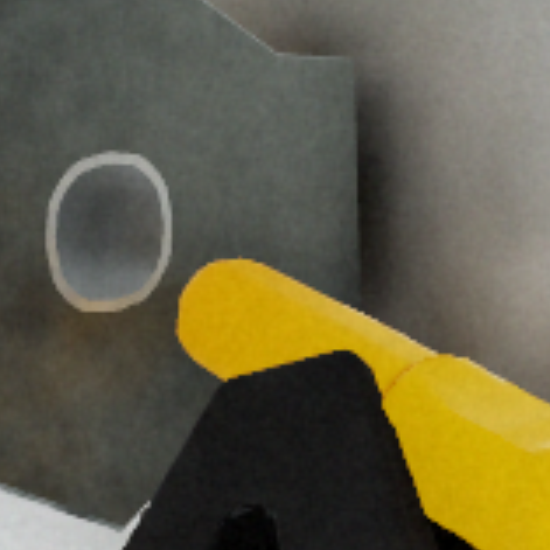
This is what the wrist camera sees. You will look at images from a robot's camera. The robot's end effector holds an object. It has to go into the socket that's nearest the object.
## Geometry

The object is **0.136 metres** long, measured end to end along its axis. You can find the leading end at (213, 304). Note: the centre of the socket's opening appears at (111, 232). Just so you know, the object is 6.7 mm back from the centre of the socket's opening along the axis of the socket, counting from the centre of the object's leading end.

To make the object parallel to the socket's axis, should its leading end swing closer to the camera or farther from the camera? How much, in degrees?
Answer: closer, 4°
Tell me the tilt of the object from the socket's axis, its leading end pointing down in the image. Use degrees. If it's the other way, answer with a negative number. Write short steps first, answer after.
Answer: Leading end at (213, 304)
30 mm back along its center line: (418, 419)
If it were straight, that would be at (452, 343)
The difference has a component of 79.8 px down in the image
At about 11.76 px/mm, that's 79.8 / 11.76 = 6.8 mm
Its tail end leans asin(6.8 / 30) = 13° that way, so its leading end points up in the image
Final answer: -13
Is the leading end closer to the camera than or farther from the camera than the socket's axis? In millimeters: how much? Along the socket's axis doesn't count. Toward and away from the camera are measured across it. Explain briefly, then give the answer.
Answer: Leading end at (213, 304), socket at (111, 232)
Gap along the axis ≈ 6.7 mm
Pushed straight in, it lands at (168, 297)
Its miss has a component of 66.5 px farther from the camera
Scale that way ≈ 7.63 px/mm
Offset = 66.5 / 7.63 = 8.7 mm
Final answer: farther, 8.7 mm
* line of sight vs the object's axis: 42°
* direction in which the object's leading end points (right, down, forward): [-0.64, -0.27, 0.72]
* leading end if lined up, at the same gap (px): (156, 238)
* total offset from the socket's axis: 10.4 mm
